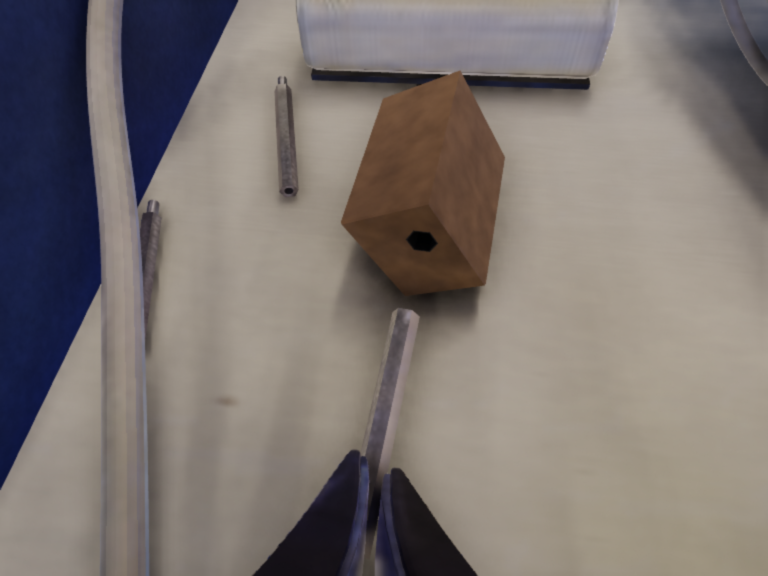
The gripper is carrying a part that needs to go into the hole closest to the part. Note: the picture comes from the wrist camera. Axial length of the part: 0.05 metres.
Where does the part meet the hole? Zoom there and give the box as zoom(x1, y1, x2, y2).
zoom(240, 160, 590, 510)
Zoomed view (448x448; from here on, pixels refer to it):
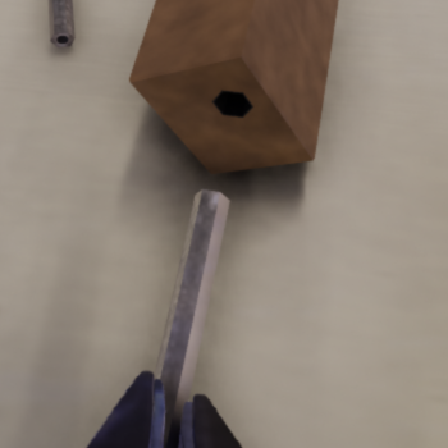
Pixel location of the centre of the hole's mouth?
[232, 104]
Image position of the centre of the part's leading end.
[212, 197]
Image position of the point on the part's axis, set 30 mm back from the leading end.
[169, 394]
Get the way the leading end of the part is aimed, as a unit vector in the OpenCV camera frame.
[0.21, -0.89, 0.40]
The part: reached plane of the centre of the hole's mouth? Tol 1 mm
No
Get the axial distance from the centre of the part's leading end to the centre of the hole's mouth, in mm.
18.1 mm
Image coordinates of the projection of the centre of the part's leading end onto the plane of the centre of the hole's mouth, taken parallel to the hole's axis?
[234, 106]
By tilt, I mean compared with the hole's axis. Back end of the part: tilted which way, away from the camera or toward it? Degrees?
Away from the camera, 8°
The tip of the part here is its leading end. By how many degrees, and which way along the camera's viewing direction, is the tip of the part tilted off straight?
8° toward the camera
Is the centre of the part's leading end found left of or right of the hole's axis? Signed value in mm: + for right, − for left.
0.3
